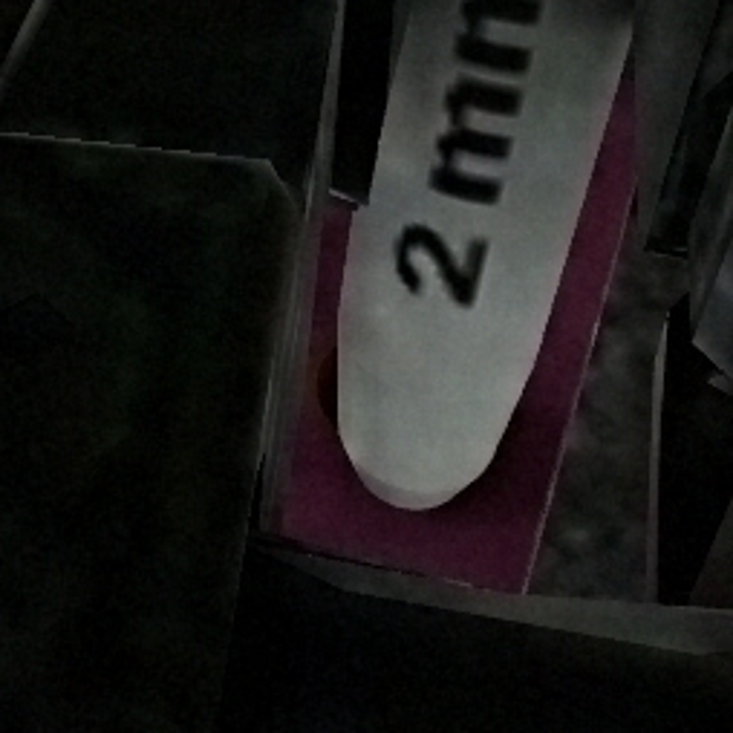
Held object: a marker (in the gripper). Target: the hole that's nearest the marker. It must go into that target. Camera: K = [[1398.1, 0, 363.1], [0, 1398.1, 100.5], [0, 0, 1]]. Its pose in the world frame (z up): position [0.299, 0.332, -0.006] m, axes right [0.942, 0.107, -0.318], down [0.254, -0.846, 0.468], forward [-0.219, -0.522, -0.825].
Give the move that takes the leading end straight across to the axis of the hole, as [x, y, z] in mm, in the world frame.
[-2.9, 0.0, -12.0]

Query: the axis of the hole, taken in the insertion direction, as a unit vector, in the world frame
[0.00, -1.00, 0.00]

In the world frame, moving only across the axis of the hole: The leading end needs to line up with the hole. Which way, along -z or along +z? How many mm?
-z, 12.0 mm

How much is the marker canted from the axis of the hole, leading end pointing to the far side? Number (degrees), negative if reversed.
5

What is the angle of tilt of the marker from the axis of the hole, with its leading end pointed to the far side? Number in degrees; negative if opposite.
5

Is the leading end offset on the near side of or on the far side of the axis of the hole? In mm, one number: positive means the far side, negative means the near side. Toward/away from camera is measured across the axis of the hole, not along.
-12.3

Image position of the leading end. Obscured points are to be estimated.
x=408, y=470

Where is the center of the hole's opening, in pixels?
x=414, y=393

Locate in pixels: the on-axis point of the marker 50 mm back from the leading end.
x=486, y=66

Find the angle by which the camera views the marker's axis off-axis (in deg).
40°

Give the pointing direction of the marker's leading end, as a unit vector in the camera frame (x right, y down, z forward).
[-0.11, 0.80, 0.59]

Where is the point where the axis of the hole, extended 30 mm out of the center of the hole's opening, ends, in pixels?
x=453, y=166

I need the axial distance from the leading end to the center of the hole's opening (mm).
1.0 mm

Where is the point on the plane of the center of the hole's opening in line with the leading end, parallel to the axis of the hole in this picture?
x=407, y=477
